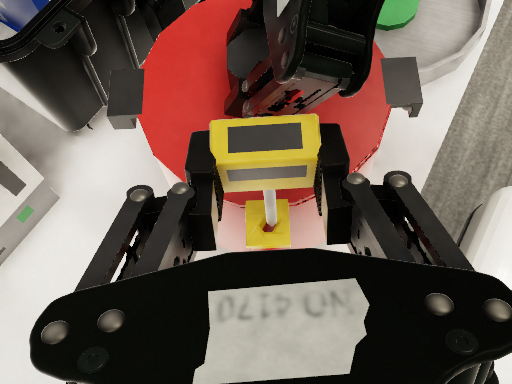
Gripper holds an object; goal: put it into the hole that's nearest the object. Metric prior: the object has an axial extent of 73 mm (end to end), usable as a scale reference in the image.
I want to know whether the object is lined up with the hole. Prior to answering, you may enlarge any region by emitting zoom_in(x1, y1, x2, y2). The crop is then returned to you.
zoom_in(240, 180, 340, 280)
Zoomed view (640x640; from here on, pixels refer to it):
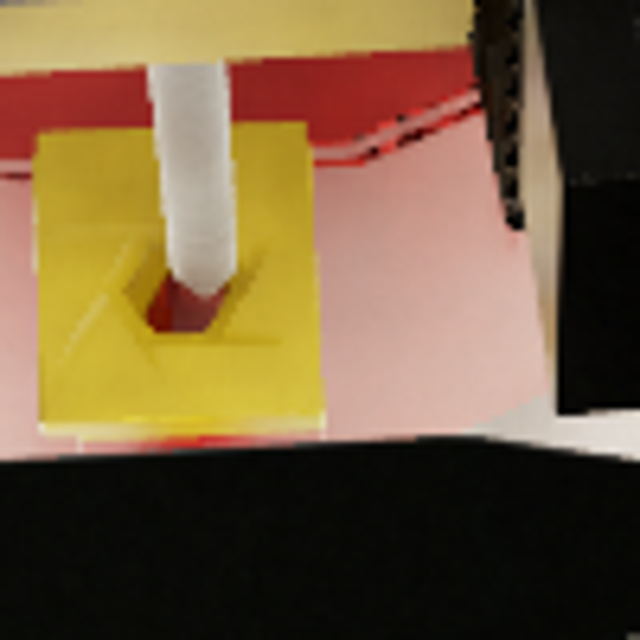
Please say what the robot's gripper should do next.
Move the object 2 mm left and 3 mm away from the camera. Then push it straight in.
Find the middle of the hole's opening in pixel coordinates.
(176, 283)
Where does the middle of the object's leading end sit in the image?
(205, 285)
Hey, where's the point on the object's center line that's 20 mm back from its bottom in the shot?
(196, 171)
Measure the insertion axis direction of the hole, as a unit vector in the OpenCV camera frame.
[0.05, 0.38, 0.92]
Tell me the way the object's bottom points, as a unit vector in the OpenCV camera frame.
[0.05, 0.37, 0.93]
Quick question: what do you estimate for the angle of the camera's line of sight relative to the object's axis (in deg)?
19
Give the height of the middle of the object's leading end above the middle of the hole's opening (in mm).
9
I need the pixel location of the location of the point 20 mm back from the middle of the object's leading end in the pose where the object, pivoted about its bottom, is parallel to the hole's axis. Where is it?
(198, 170)
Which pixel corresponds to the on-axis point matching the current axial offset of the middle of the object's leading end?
(172, 238)
